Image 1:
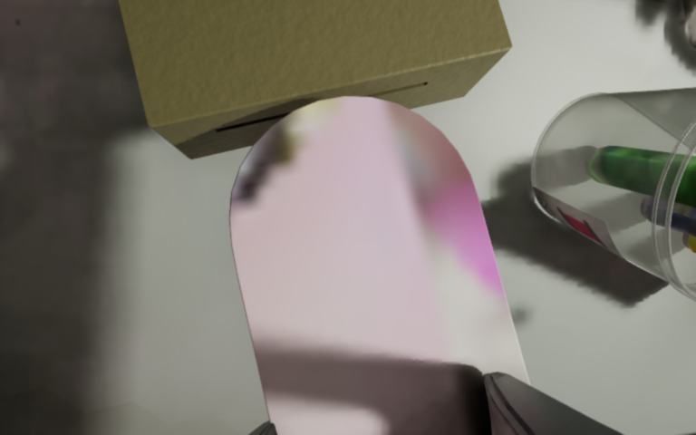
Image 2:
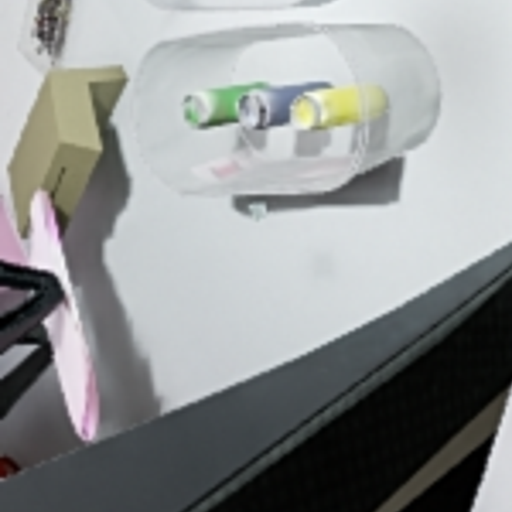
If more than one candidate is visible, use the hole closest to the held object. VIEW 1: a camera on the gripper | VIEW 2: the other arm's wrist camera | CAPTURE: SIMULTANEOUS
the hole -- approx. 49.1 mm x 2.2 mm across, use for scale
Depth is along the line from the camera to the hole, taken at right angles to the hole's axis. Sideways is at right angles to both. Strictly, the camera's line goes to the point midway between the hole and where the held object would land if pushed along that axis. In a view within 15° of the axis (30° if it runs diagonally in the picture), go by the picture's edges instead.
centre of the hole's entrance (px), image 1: (325, 106)
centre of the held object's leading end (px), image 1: (324, 99)
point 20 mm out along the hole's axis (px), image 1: (348, 191)
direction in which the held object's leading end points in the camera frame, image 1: [-0.25, -0.97, 0.07]
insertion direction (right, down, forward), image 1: [-0.26, -0.96, 0.07]
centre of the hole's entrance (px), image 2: (51, 198)
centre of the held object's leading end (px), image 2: (33, 200)
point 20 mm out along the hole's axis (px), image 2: (58, 229)
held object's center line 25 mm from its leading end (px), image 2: (41, 241)
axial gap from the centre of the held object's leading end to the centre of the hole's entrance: 2.8 mm
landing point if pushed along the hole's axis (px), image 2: (32, 196)
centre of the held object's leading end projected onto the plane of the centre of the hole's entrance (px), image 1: (320, 86)

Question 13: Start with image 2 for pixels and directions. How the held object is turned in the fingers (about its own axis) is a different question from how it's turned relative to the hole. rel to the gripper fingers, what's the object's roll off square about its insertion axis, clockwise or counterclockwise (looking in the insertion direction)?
clockwise

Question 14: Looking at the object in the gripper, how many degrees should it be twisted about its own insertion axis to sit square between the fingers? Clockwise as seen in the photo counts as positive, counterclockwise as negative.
-9°

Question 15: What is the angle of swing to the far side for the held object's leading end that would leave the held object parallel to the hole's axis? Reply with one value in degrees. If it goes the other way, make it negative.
+1

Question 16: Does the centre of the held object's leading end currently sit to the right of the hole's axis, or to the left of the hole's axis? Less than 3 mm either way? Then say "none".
left

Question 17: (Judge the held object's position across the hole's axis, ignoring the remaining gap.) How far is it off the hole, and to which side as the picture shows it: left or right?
10.5 mm to the left

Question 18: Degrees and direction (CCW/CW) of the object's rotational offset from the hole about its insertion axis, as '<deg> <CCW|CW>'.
5 CCW

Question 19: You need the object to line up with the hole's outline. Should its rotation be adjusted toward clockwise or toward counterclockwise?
It should be adjusted toward clockwise.

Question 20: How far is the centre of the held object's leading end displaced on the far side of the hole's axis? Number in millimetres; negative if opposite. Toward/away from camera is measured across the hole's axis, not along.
-3.7
